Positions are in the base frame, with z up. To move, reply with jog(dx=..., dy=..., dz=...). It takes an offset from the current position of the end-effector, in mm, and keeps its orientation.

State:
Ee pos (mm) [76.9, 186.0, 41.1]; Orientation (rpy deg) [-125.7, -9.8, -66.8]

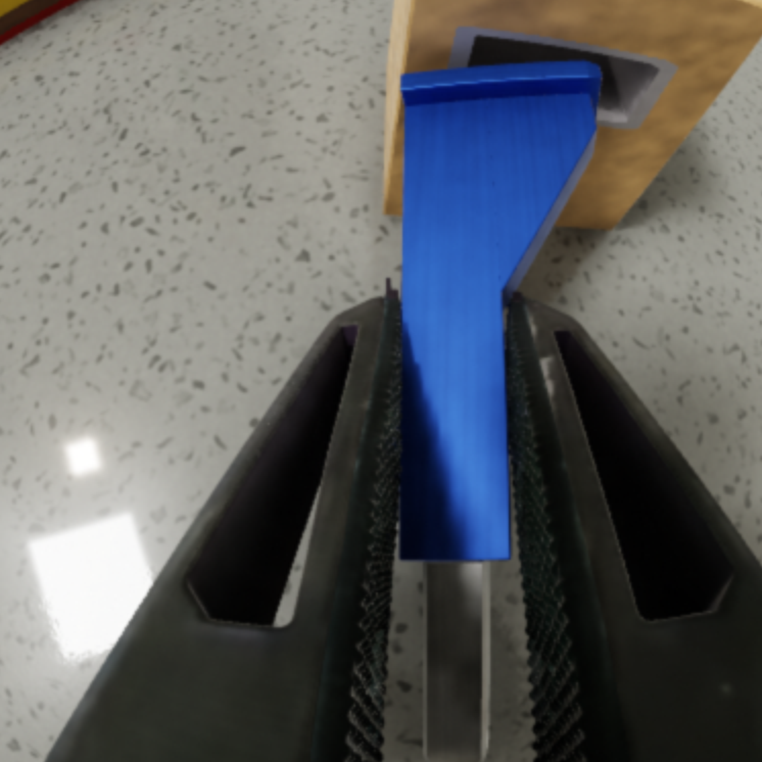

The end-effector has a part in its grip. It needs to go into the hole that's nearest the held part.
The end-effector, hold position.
jog(dx=0.0, dy=0.0, dz=0.0)
